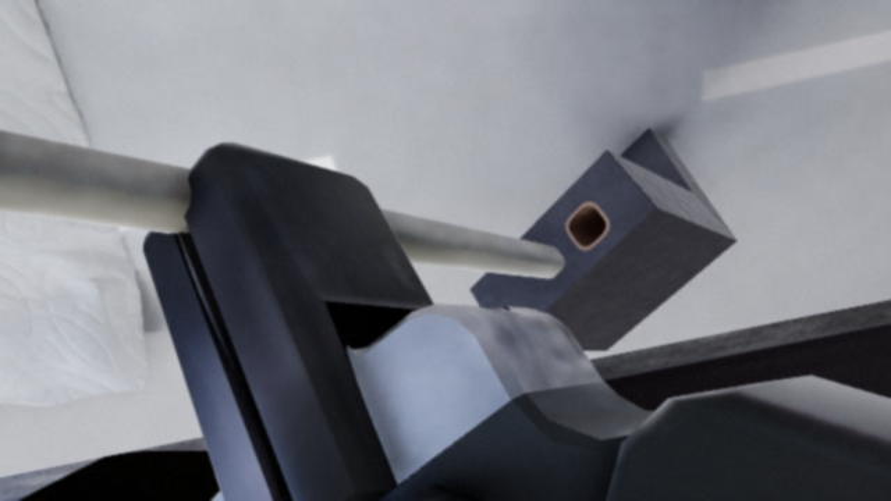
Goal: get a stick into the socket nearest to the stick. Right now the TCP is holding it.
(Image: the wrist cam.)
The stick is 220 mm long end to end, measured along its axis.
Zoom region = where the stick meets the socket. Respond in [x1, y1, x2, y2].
[460, 140, 680, 360]
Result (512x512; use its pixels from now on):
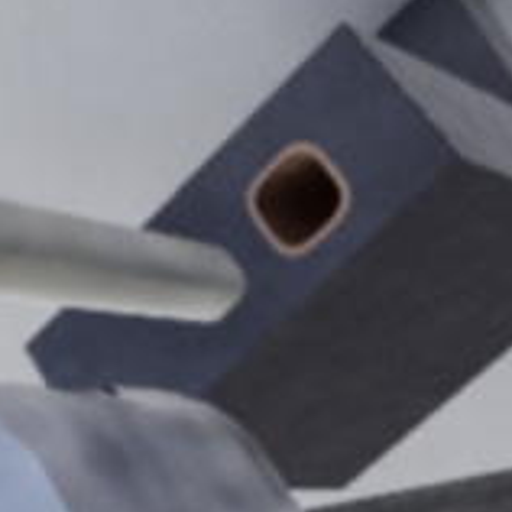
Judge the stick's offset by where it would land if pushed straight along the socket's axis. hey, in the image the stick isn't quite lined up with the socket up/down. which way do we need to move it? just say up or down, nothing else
up
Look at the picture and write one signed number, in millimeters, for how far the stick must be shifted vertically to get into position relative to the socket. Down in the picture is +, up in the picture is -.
-9.0 mm
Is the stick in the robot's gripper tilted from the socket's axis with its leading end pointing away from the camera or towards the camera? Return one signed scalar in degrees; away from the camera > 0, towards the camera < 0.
6.0
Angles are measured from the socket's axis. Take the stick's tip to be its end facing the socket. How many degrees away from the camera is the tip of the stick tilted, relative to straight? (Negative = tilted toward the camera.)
6.0°
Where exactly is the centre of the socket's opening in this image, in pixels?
[297, 199]
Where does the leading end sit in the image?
[214, 284]
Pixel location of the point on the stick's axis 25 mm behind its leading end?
[61, 258]
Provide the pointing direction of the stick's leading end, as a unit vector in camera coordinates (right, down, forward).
[0.57, 0.09, 0.81]
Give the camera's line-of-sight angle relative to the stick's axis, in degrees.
26.4°
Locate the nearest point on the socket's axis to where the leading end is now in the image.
[241, 182]
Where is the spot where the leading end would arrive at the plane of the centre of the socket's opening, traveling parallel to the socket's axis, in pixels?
[271, 296]
